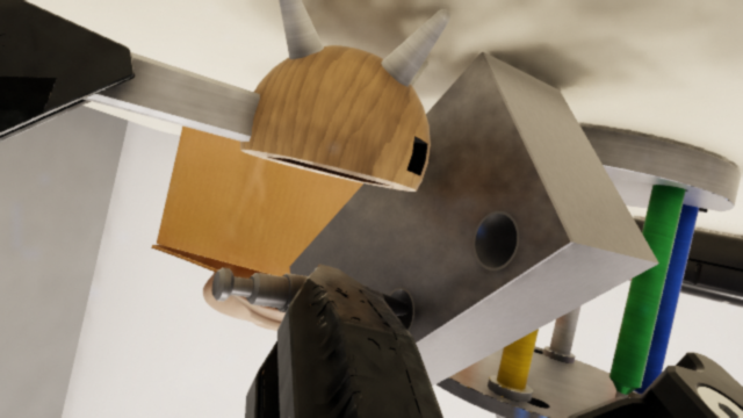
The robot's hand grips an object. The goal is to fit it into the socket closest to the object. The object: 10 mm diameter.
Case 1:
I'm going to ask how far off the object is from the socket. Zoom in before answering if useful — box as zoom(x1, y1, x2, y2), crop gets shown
zoom(340, 260, 460, 380)
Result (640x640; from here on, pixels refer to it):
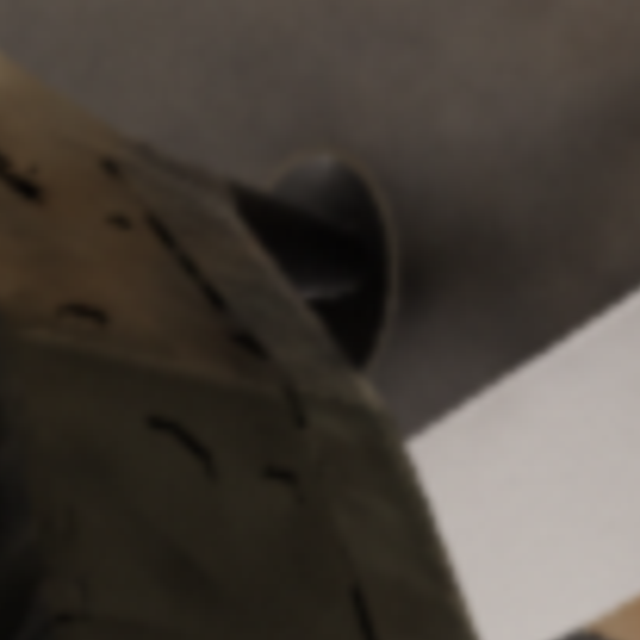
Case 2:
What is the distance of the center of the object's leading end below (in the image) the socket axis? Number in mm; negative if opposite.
-1.3
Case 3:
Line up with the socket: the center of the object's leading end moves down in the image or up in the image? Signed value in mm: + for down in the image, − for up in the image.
1.3
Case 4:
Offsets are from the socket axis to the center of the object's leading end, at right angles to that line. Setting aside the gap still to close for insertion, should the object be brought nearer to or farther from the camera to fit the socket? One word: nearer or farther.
farther
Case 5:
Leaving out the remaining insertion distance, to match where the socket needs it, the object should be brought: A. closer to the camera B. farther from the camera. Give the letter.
B
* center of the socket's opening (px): (314, 279)
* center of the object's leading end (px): (348, 259)
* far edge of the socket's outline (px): (243, 271)
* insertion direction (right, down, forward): [0.82, 0.19, 0.53]
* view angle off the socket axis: 53°
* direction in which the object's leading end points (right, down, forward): [0.84, 0.21, 0.50]
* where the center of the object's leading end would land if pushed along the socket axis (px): (351, 259)
